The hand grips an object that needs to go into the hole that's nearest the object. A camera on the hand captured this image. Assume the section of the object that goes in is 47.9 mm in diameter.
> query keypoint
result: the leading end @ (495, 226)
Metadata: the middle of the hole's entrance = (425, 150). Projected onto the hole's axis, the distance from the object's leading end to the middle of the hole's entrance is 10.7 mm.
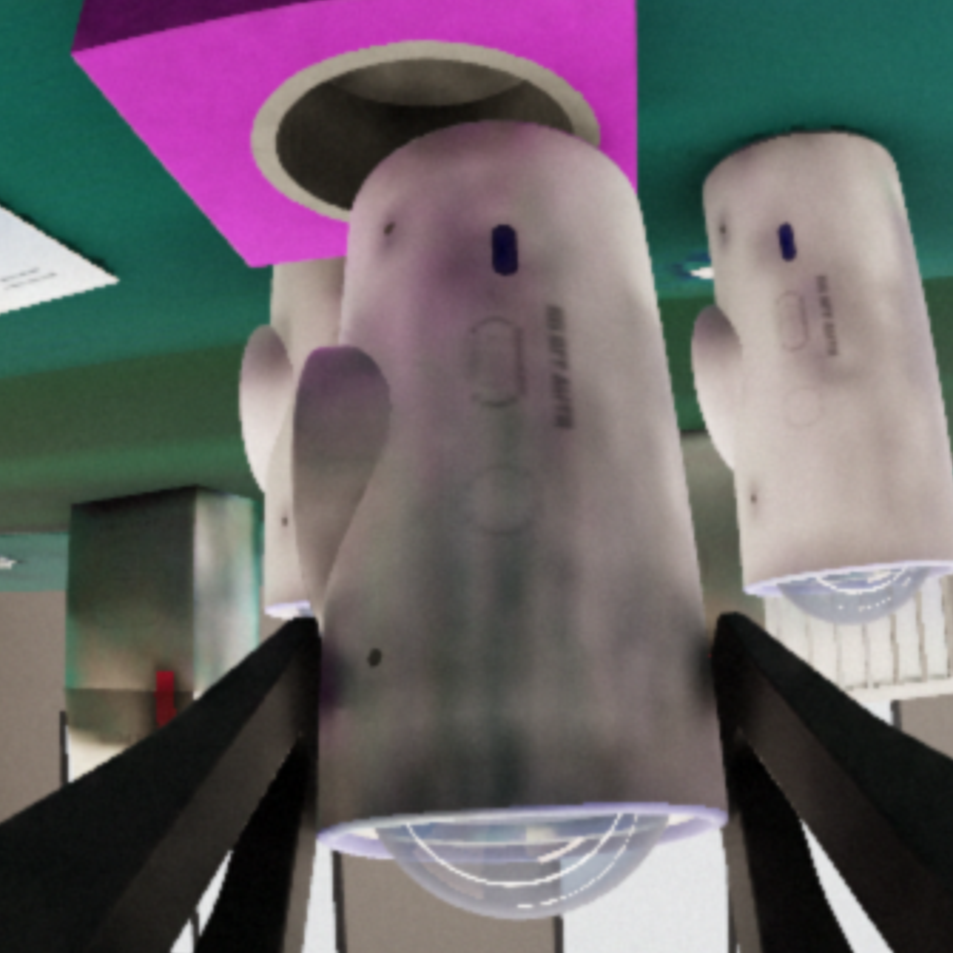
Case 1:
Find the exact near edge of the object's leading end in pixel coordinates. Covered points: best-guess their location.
(497, 115)
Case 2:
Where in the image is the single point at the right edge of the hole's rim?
(575, 148)
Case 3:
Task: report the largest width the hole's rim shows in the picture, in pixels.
298 px
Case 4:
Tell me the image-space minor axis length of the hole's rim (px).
163 px
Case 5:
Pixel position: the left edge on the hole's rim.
(277, 157)
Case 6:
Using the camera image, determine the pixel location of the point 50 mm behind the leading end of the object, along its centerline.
(507, 497)
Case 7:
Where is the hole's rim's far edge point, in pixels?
(430, 221)
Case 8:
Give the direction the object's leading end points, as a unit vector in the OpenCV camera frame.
[-0.04, -0.85, 0.52]
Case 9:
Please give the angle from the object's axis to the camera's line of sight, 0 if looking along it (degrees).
46°
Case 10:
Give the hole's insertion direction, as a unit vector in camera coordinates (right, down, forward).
[-0.04, -0.96, 0.27]
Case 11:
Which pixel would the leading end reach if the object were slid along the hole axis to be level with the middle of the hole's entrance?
(493, 172)
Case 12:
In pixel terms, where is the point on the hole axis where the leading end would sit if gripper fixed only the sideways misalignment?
(425, 207)
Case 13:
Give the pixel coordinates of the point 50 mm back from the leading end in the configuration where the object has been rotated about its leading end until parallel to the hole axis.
(506, 528)
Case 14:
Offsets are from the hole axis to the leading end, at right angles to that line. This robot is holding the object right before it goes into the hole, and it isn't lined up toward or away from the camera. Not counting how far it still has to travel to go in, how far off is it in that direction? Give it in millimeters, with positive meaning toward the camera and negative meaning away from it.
-7 mm
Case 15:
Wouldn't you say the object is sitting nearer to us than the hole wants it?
No
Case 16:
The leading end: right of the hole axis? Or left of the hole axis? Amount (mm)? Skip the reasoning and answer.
right, 11 mm
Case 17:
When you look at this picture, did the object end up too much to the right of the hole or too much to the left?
right
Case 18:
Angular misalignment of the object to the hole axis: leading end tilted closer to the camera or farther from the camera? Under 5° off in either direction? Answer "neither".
farther
